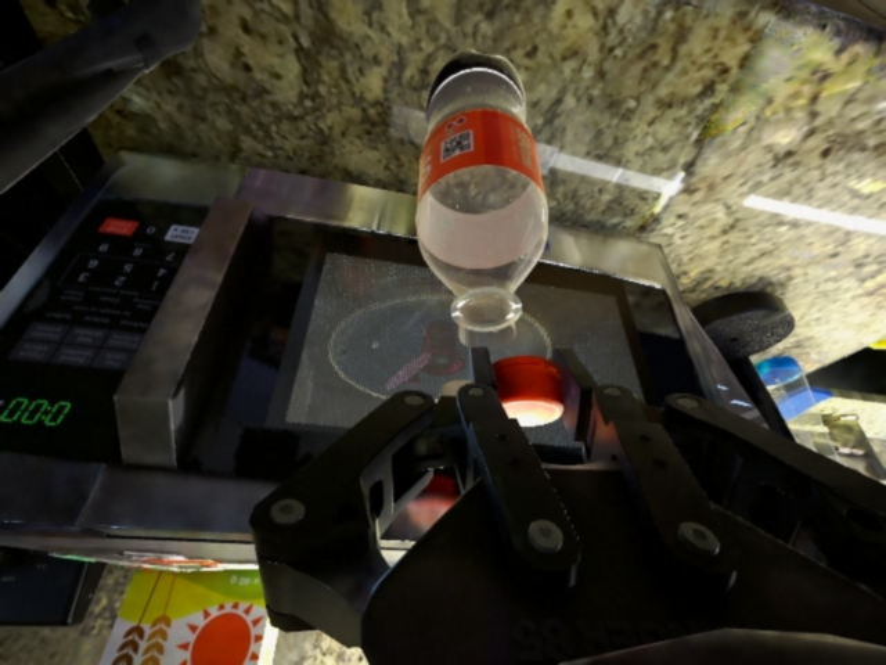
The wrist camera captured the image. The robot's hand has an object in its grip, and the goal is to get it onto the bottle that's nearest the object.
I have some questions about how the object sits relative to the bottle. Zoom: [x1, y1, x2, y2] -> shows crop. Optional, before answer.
[390, 240, 620, 470]
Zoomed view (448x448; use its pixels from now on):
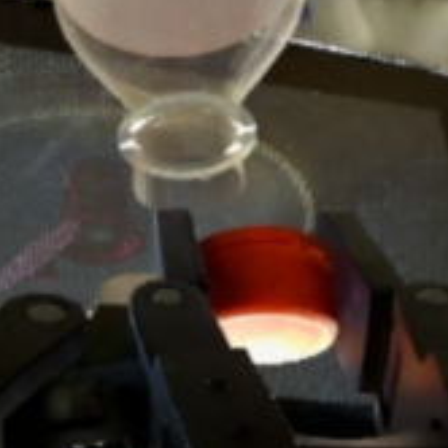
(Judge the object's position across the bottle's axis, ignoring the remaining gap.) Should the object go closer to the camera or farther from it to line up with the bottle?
Farther
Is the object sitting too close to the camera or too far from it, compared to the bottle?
Too close
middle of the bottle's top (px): [186, 142]
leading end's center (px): [255, 261]
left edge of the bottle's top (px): [117, 147]
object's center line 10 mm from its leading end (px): [259, 307]
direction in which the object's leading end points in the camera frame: [0.03, -0.84, 0.54]
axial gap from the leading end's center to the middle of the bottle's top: 3.59 cm
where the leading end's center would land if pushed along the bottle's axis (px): [241, 122]
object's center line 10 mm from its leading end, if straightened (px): [260, 307]
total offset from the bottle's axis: 1.42 cm
